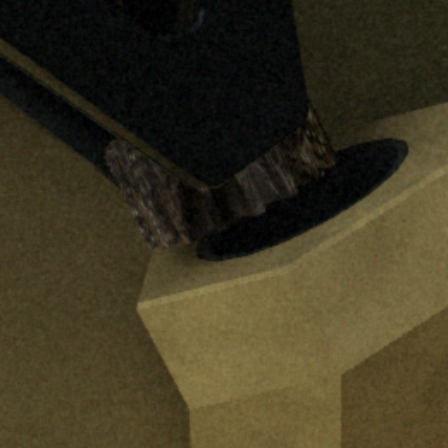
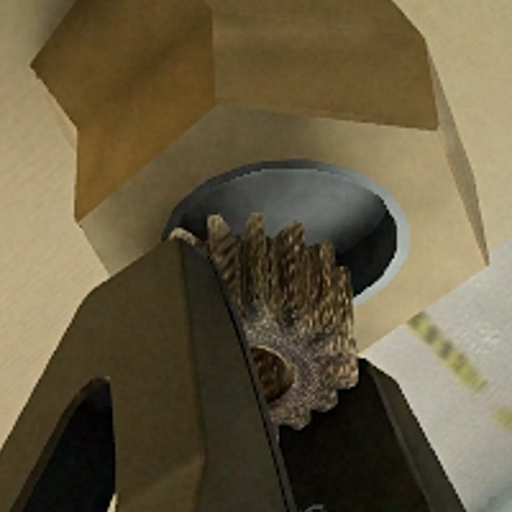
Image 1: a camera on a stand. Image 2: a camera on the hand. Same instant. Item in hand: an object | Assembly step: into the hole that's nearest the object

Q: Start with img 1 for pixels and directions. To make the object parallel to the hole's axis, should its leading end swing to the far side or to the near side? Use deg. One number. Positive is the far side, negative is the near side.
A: 5
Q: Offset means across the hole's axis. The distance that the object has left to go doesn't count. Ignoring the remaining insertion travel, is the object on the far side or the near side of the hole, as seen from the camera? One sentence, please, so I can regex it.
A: It is on the near side.
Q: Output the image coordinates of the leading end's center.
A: (242, 201)
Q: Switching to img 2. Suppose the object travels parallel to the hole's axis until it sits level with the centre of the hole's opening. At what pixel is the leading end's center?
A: (241, 269)
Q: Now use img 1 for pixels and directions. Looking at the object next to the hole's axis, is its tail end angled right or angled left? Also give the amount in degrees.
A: 2 deg right
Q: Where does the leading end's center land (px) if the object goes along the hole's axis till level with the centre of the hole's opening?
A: (255, 226)
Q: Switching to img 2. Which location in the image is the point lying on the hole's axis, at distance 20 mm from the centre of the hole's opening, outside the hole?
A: (297, 416)
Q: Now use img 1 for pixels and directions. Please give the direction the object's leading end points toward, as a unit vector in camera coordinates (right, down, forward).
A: [0.42, 0.88, 0.22]
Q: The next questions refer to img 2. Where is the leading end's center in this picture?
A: (242, 291)
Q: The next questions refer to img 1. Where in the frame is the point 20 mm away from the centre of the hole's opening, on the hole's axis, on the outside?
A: (211, 26)
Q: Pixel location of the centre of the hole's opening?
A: (302, 199)
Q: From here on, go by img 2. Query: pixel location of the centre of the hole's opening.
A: (285, 245)
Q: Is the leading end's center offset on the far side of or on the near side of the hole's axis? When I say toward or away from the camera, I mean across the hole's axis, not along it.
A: far side
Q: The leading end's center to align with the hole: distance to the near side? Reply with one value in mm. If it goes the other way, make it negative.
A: 3
